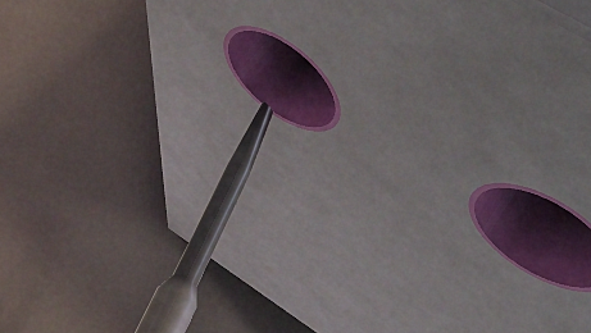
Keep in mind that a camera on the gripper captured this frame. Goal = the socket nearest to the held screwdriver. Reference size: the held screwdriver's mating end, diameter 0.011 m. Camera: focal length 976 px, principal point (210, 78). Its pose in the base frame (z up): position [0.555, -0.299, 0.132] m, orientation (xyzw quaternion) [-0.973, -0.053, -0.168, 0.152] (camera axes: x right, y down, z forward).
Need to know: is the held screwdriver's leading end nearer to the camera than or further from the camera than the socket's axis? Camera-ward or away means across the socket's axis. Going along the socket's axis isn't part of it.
further
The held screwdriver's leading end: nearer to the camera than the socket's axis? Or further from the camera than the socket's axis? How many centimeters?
0.15 cm further
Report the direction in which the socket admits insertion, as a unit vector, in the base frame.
[0.60, 0.80, 0.00]
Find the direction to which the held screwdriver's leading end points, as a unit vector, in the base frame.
[0.41, 0.91, -0.07]
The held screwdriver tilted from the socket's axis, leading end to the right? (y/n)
no
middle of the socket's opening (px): (280, 80)
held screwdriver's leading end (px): (268, 107)
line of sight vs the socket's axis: 61 degrees
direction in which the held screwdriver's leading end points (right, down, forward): [0.41, -0.78, 0.47]
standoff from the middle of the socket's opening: 0.21 cm
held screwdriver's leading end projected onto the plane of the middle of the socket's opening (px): (281, 91)
